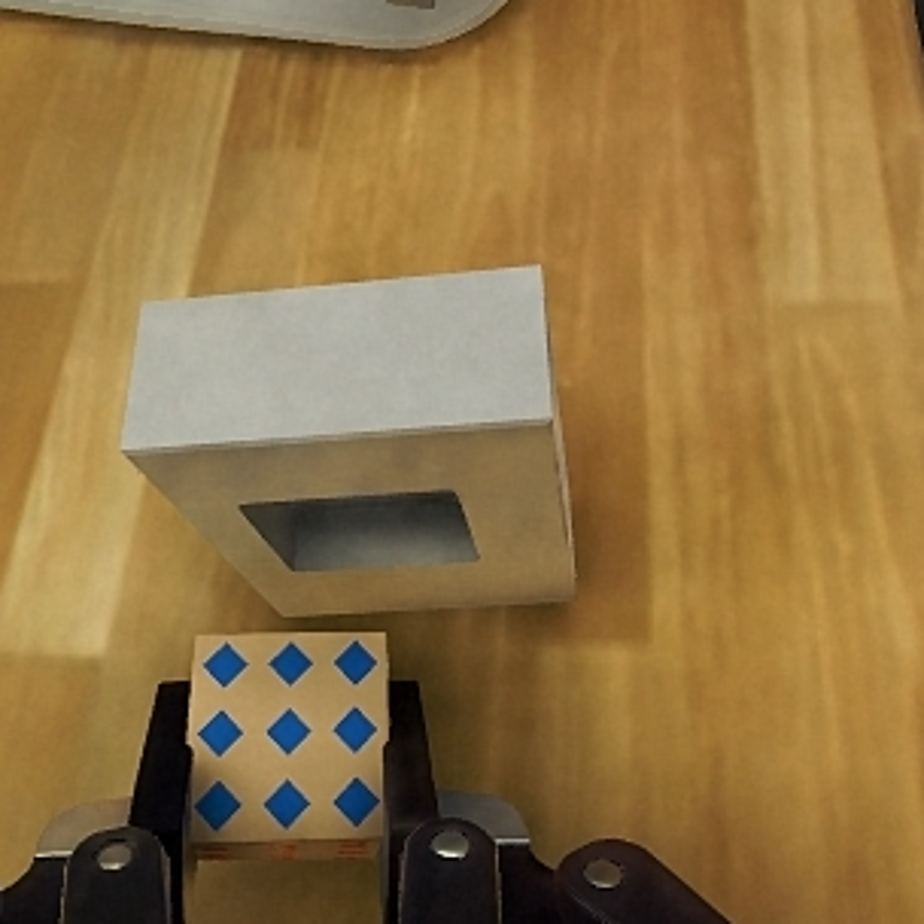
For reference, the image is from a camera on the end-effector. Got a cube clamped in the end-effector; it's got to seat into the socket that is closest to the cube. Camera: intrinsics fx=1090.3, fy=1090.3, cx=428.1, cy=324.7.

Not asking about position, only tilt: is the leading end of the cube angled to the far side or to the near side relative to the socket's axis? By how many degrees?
0 deg
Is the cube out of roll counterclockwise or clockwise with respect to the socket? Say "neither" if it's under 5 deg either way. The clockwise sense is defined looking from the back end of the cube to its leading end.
clockwise
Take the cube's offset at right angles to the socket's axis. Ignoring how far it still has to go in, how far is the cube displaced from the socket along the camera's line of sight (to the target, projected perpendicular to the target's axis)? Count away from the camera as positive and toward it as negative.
+16.2 mm
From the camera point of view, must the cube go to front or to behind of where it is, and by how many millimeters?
To front, 16.2 mm
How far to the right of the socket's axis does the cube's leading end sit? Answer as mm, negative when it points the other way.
-11.2
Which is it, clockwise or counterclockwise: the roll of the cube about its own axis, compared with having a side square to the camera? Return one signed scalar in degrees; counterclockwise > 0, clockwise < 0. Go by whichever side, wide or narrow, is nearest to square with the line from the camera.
1
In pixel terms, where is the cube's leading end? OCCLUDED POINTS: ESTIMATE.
[294, 651]
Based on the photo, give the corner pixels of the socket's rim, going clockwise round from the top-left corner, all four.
[234, 504], [455, 489], [481, 561], [292, 572]
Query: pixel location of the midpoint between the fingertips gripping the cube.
[291, 732]
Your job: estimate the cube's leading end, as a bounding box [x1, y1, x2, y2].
[195, 626, 388, 672]
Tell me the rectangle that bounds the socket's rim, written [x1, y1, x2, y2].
[234, 489, 481, 572]
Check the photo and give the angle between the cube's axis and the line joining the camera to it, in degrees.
76 deg
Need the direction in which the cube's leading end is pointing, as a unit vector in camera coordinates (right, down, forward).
[-0.01, -0.86, 0.50]
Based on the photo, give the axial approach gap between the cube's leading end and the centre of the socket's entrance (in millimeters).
14.8 mm
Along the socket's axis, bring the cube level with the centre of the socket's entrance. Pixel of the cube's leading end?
[298, 565]
